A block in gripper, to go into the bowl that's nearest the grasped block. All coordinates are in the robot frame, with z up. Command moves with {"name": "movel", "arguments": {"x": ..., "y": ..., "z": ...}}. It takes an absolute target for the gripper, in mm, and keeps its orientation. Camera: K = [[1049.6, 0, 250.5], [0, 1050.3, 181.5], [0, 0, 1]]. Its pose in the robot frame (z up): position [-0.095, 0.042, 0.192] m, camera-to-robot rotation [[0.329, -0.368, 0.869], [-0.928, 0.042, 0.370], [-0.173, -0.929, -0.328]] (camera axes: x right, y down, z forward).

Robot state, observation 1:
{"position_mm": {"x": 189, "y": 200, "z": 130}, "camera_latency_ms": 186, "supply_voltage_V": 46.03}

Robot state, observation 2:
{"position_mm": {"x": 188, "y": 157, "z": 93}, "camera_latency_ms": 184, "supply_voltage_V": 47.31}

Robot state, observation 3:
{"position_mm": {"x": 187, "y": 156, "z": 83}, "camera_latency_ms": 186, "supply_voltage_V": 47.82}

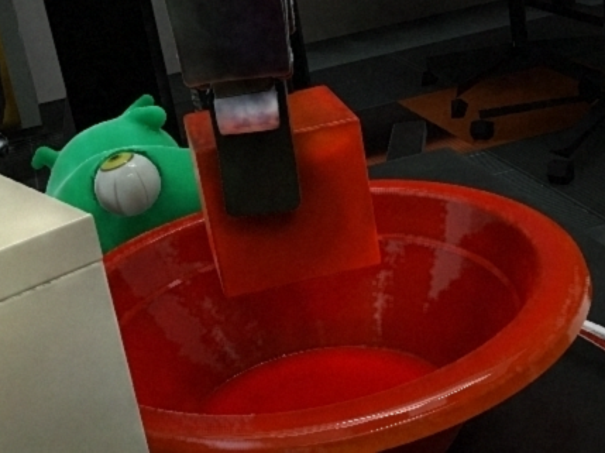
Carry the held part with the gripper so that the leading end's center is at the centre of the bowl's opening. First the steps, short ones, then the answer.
Now at {"x": 187, "y": 156, "z": 83}
Move by {"x": -2, "y": -1, "z": -8}
x: 187 - 2 = 185
y: 156 - 1 = 155
z: 83 - 8 = 75
So: {"name": "movel", "arguments": {"x": 185, "y": 155, "z": 75}}
